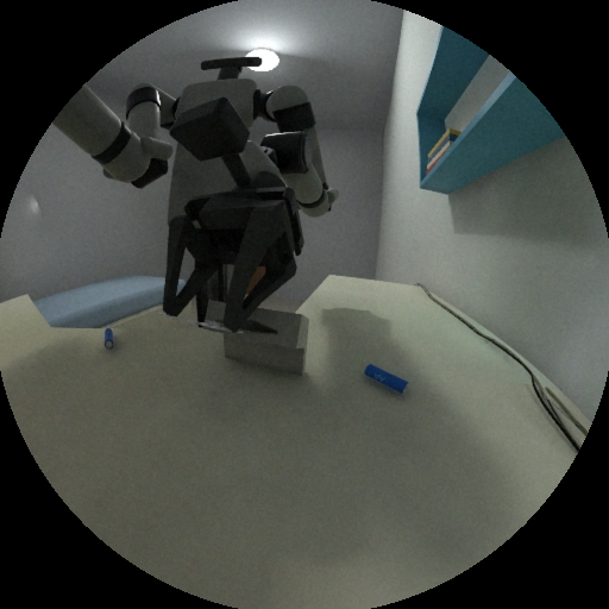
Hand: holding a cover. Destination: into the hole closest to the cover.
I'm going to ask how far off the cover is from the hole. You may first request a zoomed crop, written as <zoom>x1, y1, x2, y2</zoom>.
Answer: <zoom>180, 260, 330, 410</zoom>
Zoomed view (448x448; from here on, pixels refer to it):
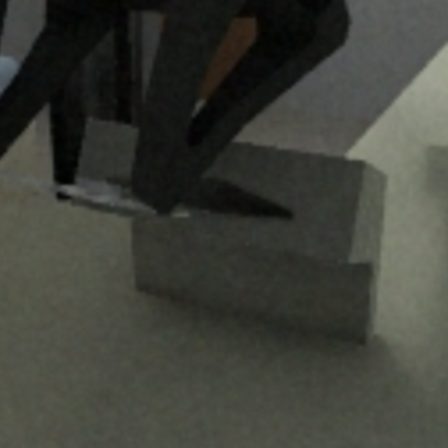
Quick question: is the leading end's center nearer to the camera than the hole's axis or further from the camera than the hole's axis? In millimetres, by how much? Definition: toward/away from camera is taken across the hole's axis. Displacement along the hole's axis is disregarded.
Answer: 11.6 mm further
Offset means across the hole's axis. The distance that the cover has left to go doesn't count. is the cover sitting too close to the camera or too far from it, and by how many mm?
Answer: too far from the camera, 11.6 mm
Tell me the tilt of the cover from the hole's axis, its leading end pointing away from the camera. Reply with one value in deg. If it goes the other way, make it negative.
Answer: 0
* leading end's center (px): (104, 192)
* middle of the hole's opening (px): (194, 190)
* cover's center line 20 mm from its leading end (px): (58, 183)
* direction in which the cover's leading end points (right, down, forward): [0.17, 0.19, 0.97]
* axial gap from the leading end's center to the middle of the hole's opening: 29.2 mm
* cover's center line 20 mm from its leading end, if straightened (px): (58, 184)
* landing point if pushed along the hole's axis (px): (157, 202)
